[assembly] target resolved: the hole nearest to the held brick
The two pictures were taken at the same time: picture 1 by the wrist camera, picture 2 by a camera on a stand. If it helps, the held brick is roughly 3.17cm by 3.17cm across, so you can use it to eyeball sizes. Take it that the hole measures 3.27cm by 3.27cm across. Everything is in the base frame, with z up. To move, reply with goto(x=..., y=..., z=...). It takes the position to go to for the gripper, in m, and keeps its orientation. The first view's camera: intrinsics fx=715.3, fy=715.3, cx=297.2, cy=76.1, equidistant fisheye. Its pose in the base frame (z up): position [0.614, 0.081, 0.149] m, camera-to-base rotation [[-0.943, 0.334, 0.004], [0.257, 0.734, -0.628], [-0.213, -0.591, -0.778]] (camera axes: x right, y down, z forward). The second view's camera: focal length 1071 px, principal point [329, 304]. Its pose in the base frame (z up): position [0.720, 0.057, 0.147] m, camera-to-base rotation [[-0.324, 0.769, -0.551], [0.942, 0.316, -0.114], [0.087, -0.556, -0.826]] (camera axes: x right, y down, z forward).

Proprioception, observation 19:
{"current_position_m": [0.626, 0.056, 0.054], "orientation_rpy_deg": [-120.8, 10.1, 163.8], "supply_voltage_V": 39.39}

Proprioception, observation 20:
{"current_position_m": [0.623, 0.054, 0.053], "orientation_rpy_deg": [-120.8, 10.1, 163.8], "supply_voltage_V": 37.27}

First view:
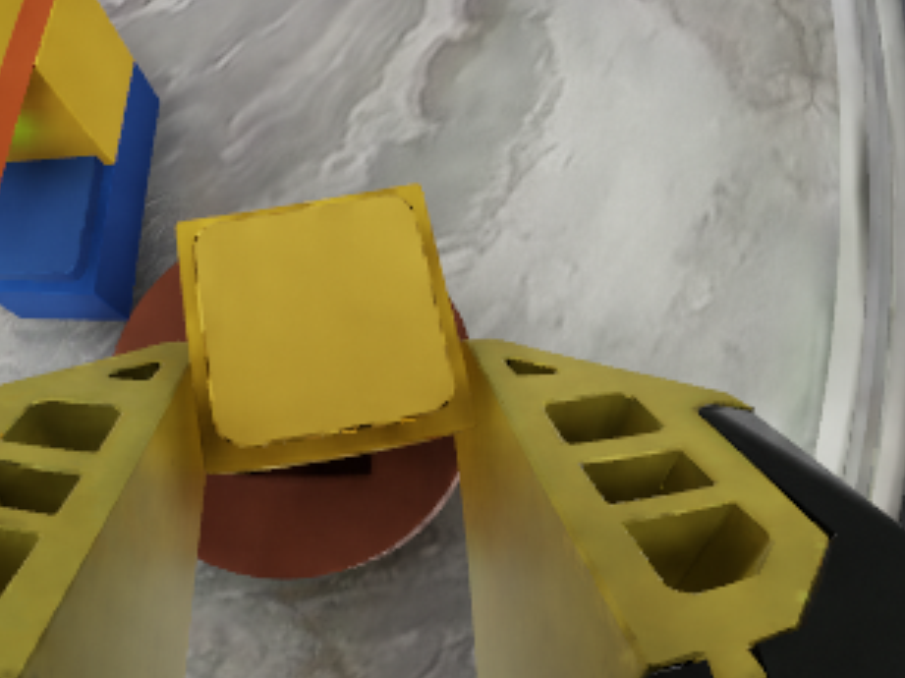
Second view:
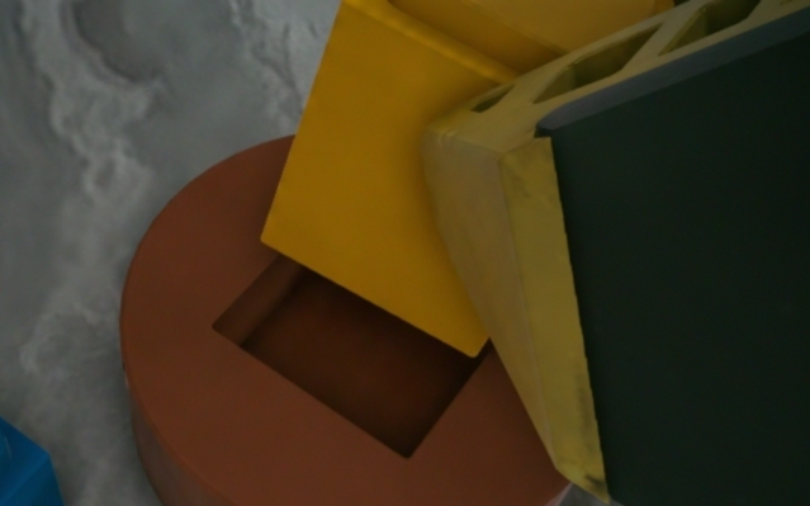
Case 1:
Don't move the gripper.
goto(x=0.623, y=0.054, z=0.053)
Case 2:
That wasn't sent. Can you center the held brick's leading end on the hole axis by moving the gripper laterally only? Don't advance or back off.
goto(x=0.632, y=0.053, z=0.053)
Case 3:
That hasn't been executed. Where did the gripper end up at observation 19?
[0.626, 0.056, 0.054]
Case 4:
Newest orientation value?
[-120.8, 10.1, 163.8]
